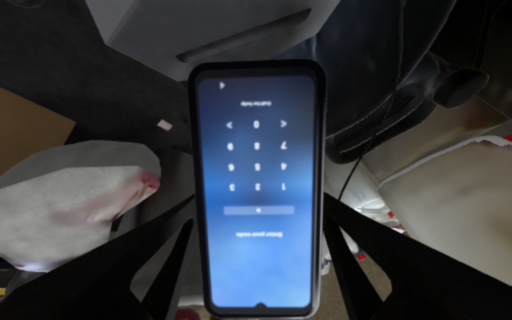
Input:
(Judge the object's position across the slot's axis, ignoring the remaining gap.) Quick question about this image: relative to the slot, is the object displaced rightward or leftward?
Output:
It's displaced rightward.

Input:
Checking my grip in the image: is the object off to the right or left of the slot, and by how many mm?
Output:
Right, 3.8 mm

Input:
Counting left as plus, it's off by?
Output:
-3.8 mm

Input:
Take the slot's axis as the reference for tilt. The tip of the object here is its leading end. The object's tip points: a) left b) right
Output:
b

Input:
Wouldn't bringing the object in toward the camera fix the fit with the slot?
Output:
No

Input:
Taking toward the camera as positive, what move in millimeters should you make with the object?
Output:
-9.6 mm

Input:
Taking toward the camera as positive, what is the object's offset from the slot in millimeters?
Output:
9.6 mm

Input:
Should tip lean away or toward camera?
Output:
toward

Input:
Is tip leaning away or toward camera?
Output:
away
